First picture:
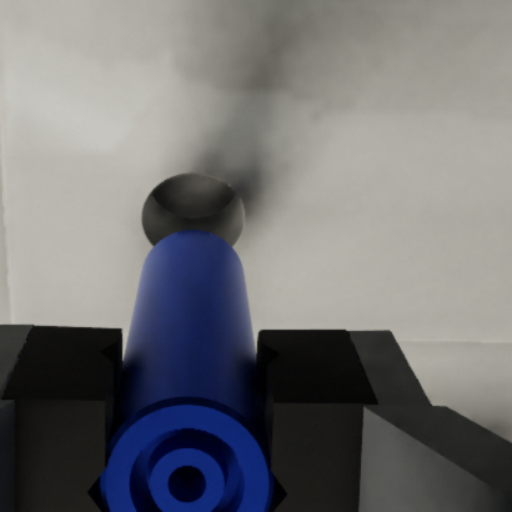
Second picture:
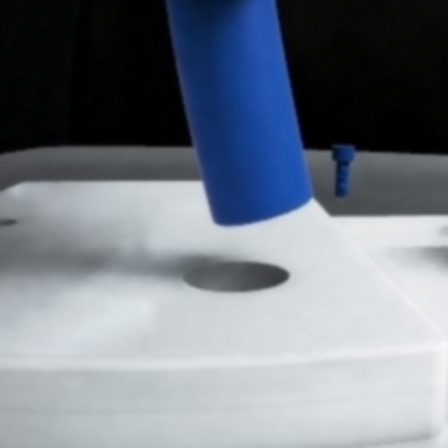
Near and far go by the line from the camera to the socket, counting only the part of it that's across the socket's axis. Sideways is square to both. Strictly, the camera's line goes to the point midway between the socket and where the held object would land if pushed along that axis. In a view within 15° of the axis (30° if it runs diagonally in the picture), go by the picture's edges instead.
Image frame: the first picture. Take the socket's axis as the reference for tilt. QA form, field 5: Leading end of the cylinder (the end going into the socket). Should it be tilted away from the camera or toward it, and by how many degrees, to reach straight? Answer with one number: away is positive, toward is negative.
-14.9°
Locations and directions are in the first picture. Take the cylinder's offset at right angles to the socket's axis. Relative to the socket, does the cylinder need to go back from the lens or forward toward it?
Forward toward the lens, 4.5 mm.
